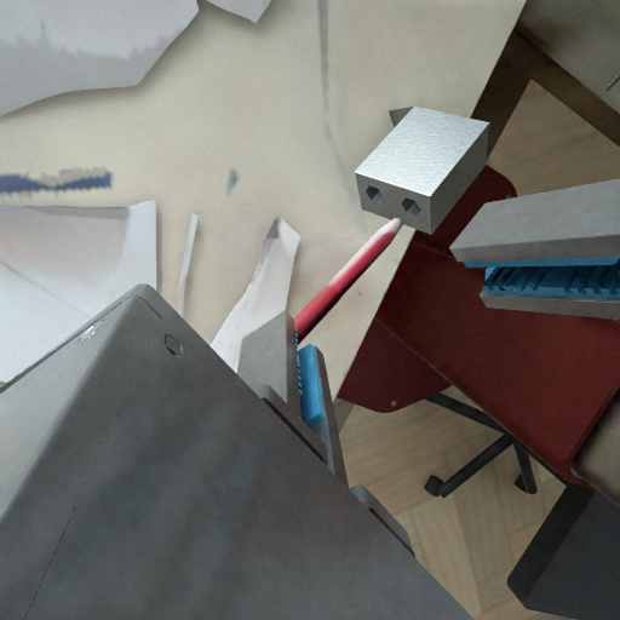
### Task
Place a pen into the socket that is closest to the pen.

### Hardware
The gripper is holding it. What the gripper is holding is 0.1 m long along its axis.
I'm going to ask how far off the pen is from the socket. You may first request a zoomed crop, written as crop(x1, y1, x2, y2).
crop(320, 150, 450, 280)
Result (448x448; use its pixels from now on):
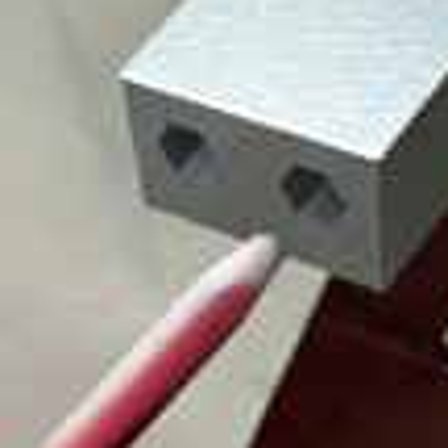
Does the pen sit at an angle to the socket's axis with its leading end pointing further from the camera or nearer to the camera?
nearer
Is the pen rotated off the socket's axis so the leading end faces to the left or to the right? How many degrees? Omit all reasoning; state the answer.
right, 3°
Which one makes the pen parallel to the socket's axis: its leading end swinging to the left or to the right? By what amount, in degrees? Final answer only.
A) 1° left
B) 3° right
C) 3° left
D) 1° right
C
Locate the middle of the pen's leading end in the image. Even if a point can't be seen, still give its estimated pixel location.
(280, 237)
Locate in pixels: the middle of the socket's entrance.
(312, 195)
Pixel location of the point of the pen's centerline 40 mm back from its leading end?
(98, 435)
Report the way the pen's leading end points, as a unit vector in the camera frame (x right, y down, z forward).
[0.65, -0.69, 0.31]
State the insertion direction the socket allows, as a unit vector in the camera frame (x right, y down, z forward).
[0.60, -0.72, 0.35]
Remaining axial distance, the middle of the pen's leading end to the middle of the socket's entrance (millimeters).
9 mm
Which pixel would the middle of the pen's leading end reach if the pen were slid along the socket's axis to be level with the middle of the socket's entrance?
(314, 196)
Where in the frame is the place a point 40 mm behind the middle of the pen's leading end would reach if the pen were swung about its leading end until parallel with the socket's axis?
(115, 441)
